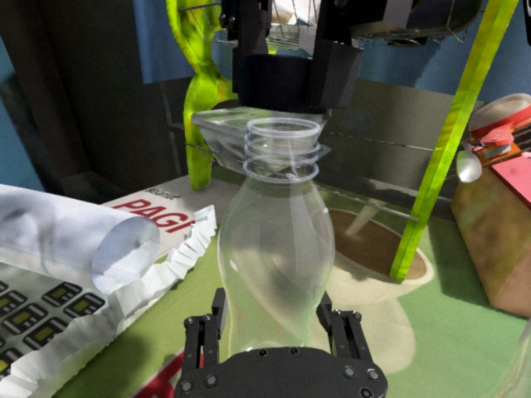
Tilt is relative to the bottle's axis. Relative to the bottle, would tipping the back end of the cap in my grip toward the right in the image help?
No

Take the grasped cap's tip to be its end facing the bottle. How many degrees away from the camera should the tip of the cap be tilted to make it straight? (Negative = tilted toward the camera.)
3°
